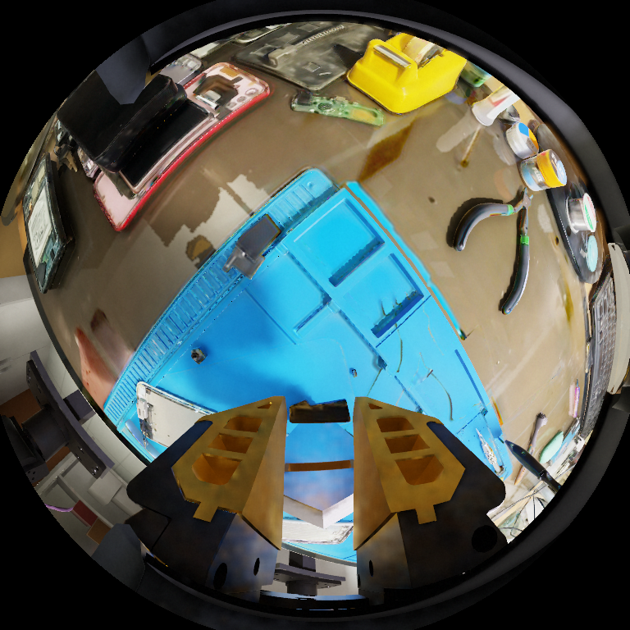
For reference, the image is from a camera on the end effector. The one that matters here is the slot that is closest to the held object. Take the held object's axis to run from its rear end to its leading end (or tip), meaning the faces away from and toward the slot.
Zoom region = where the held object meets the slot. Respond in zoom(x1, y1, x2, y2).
zoom(250, 380, 380, 510)
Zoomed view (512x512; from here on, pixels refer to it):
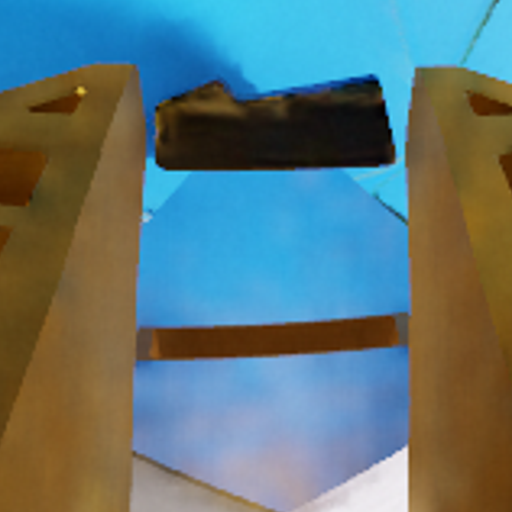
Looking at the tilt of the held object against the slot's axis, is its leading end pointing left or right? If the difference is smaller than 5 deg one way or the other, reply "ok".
ok
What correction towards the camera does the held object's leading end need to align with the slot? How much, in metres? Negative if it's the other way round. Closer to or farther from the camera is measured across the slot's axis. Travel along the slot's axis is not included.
0.005
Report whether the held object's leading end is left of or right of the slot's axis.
Right
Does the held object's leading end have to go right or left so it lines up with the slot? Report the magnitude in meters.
0.001 m left
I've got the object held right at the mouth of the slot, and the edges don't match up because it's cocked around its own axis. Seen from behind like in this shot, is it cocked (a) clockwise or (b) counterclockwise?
a
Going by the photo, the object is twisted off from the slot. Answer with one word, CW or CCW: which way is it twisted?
CW
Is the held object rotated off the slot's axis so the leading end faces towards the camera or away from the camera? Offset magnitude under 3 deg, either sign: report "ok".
Towards
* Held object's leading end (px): (276, 167)
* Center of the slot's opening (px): (274, 339)
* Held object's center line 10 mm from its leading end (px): (274, 88)
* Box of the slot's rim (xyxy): [149, 314, 400, 358]
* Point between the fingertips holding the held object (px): (276, 93)
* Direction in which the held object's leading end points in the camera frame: [0.03, 1.00, 0.05]
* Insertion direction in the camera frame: [0.05, 0.98, 0.19]
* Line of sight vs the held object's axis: 60 deg
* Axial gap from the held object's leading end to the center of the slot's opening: 0.024 m
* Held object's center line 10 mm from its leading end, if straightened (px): (273, 95)
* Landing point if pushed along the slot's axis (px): (283, 311)
